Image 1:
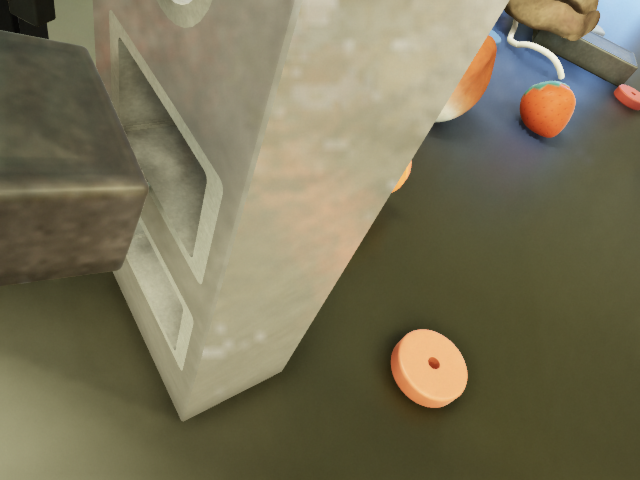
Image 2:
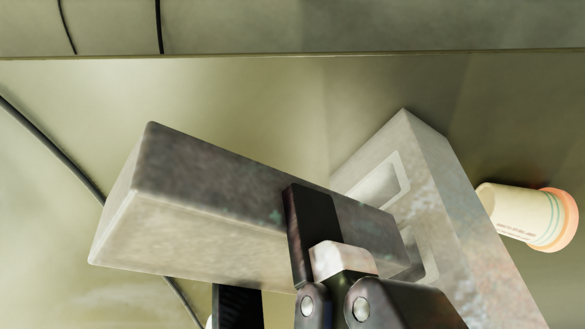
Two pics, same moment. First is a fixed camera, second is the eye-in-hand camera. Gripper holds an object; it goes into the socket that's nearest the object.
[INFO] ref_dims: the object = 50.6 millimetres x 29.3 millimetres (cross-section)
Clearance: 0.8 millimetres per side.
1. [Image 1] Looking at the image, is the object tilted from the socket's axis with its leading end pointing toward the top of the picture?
no
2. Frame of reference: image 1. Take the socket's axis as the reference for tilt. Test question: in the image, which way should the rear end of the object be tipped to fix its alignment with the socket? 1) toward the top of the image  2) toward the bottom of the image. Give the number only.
2
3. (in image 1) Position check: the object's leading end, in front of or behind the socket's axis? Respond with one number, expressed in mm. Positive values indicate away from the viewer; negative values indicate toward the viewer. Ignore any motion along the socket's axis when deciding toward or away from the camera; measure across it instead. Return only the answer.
2.1
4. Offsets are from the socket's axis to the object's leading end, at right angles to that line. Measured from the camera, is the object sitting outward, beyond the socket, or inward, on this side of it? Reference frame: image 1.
Outward
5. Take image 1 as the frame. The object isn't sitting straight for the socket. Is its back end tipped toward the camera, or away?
Toward
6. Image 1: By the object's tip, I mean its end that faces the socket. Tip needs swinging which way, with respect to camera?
Toward the camera.
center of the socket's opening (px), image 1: [155, 147]
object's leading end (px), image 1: [105, 156]
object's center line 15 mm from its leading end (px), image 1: [35, 154]
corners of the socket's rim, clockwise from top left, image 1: [118, 33], [207, 175], [192, 260], [119, 129]
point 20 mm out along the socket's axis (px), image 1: [70, 161]
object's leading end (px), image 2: [366, 259]
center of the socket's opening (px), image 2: [381, 270]
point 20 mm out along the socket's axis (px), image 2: [353, 257]
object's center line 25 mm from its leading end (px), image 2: [332, 250]
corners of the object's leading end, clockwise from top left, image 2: [330, 253], [393, 213], [414, 266], [340, 302]
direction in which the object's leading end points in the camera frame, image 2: [0.79, 0.33, 0.52]
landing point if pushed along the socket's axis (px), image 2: [382, 266]
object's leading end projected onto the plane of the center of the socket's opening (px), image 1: [153, 149]
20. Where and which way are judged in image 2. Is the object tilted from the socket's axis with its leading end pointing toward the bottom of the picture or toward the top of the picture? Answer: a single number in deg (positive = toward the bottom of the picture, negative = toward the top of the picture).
-7.0
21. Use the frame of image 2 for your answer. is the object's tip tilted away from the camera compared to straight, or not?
yes
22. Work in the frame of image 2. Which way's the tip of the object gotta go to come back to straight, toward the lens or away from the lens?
Toward
